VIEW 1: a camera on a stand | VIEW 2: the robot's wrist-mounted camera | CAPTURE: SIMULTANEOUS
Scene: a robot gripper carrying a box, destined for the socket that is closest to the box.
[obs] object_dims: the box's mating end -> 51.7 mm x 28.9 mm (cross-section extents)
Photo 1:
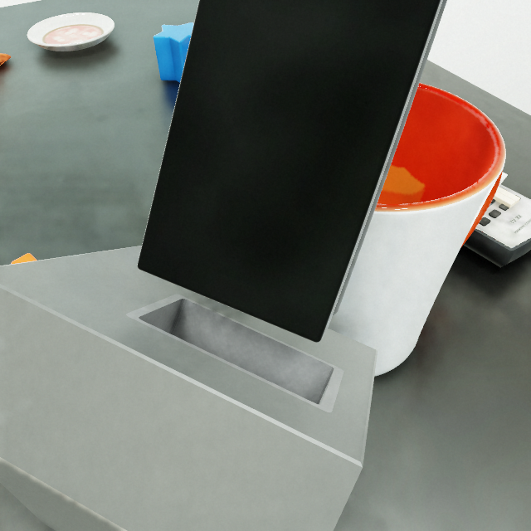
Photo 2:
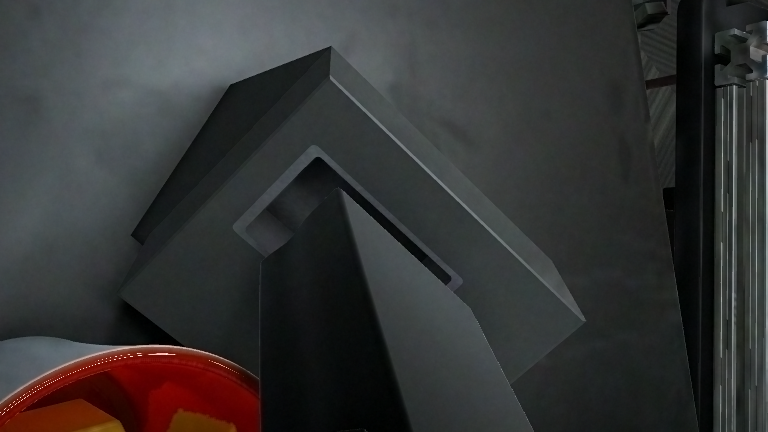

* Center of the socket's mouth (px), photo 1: (242, 344)
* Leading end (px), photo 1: (241, 293)
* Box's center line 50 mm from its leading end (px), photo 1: (295, 112)
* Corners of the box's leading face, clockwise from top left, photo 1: (133, 270), (183, 254), (337, 313), (318, 346)
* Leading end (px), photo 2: (368, 286)
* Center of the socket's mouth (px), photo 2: (350, 255)
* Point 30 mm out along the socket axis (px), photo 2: (351, 307)
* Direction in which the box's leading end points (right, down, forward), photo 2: [-0.14, -0.35, 0.93]
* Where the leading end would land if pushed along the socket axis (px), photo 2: (366, 263)
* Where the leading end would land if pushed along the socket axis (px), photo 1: (224, 338)
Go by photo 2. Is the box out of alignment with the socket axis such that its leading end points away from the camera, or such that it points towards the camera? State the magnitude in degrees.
Away, 1°
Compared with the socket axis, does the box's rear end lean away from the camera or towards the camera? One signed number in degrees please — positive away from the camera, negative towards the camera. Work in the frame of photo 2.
-1
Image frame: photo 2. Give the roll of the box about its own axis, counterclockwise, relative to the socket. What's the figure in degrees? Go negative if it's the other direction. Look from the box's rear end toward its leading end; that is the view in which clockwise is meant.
-1
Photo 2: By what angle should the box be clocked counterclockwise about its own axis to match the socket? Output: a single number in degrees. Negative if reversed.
1
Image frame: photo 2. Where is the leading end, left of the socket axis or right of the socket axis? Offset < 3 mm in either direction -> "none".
Right
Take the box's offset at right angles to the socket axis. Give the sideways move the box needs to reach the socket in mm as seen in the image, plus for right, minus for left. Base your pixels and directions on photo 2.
-4.5 mm
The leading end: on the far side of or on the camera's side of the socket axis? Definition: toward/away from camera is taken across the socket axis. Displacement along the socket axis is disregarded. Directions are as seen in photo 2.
Far side
